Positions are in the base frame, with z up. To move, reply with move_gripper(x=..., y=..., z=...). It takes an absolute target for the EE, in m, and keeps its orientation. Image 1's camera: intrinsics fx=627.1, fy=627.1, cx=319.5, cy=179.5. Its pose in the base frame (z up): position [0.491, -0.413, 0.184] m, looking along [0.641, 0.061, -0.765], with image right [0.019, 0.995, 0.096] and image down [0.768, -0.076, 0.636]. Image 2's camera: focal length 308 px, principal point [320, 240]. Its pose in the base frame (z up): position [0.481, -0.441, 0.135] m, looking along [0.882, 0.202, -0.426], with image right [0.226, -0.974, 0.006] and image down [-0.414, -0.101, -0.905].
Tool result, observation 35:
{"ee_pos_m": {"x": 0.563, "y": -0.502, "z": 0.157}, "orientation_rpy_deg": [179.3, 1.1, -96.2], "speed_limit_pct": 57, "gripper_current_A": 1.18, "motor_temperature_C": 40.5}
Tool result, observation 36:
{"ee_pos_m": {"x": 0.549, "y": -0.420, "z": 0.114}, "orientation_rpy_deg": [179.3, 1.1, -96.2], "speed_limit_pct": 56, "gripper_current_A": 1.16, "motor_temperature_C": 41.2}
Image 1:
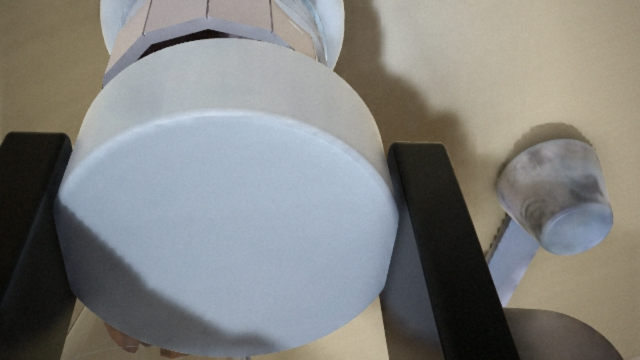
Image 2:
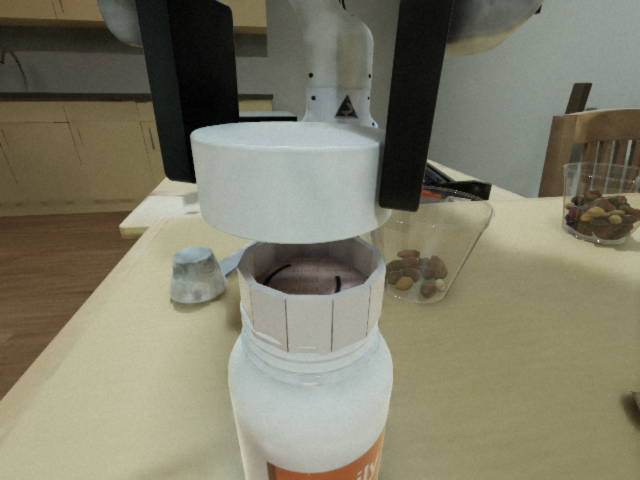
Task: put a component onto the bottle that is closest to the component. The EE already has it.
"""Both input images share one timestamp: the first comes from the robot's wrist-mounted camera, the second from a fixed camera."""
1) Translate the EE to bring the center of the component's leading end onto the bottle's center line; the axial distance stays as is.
move_gripper(x=0.550, y=-0.423, z=0.114)
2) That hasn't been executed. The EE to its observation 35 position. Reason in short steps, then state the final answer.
Now at {"x": 0.549, "y": -0.420, "z": 0.114}
Move by {"x": 0.014, "y": -0.082, "z": 0.043}
x: 0.549 + 0.014 = 0.563
y: -0.420 - 0.082 = -0.502
z: 0.114 + 0.043 = 0.157
Answer: move_gripper(x=0.563, y=-0.502, z=0.157)
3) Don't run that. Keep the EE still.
move_gripper(x=0.549, y=-0.420, z=0.114)
